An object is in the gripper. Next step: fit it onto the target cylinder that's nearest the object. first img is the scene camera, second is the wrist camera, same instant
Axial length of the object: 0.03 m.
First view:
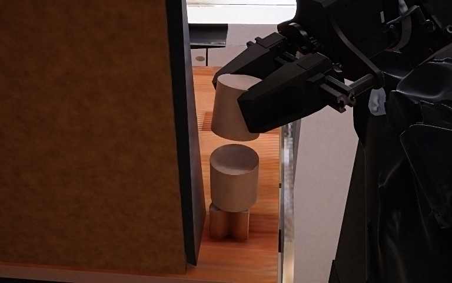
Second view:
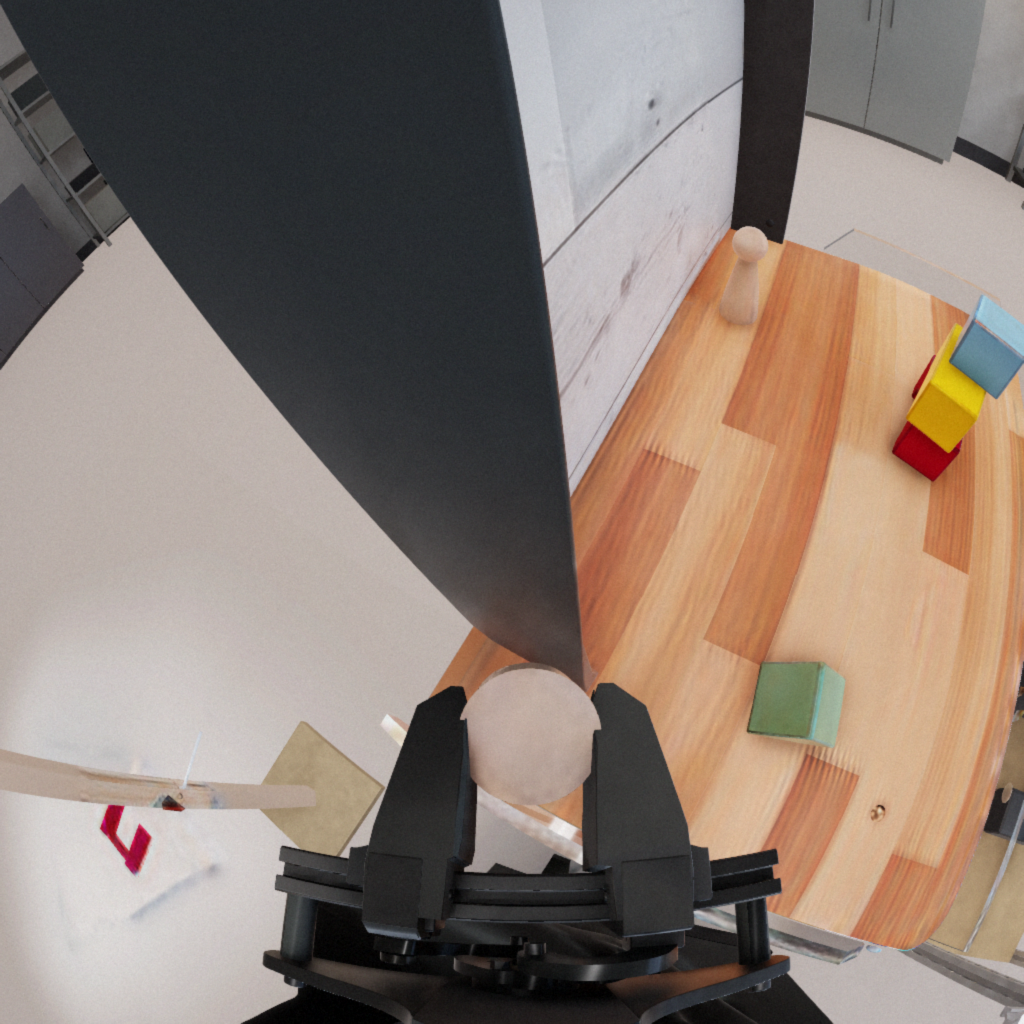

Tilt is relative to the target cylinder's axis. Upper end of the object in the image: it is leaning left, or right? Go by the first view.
right

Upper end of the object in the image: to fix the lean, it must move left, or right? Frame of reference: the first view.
left

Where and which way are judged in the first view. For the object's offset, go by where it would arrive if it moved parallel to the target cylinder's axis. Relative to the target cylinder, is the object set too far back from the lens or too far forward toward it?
Too far back from the lens, 6 mm.

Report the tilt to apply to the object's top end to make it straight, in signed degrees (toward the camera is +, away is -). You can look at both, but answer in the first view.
+13°

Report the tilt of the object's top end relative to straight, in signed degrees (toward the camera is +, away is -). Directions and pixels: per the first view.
-13°
